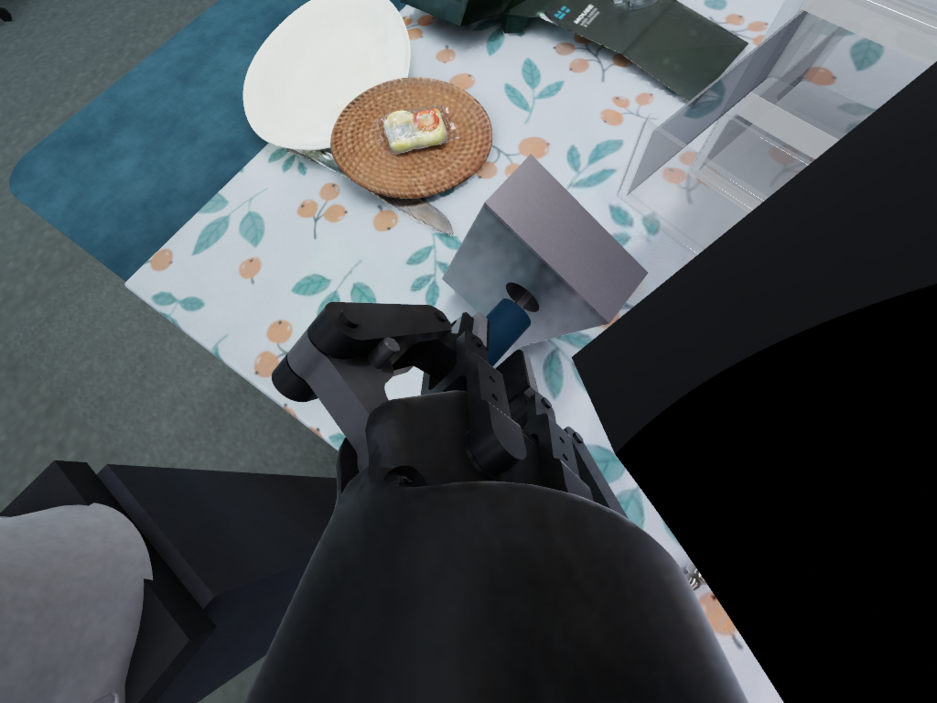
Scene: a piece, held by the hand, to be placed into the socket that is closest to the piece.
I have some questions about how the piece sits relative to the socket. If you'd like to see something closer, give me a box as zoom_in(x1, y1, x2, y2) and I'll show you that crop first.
zoom_in(470, 250, 570, 350)
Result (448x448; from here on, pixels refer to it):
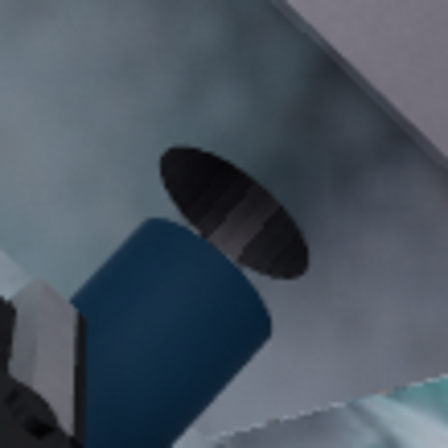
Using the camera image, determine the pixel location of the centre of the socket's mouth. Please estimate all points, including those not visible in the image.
(233, 214)
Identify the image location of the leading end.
(205, 280)
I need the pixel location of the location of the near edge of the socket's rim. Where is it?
(258, 182)
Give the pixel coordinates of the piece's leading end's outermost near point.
(227, 255)
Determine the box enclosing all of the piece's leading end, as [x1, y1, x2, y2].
[139, 215, 274, 341]
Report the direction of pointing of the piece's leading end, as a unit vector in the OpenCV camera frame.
[0.67, -0.72, 0.20]
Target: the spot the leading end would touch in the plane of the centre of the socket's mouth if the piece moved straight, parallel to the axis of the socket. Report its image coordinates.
(249, 228)
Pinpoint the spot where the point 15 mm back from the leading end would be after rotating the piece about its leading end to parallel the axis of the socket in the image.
(130, 369)
